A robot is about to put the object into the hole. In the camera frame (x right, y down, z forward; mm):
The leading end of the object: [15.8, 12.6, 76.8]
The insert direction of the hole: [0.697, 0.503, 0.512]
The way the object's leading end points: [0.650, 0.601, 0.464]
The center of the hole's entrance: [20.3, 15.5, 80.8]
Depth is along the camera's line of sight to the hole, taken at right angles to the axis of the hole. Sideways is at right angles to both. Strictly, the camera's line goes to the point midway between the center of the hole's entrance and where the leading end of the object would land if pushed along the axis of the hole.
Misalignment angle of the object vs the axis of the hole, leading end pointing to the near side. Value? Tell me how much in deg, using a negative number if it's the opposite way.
3

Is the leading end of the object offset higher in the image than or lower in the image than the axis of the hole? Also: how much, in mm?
0.3 mm lower

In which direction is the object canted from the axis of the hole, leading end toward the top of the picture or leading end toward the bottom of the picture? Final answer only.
Down

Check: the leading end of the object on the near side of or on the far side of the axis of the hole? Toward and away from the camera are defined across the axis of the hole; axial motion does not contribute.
Near side
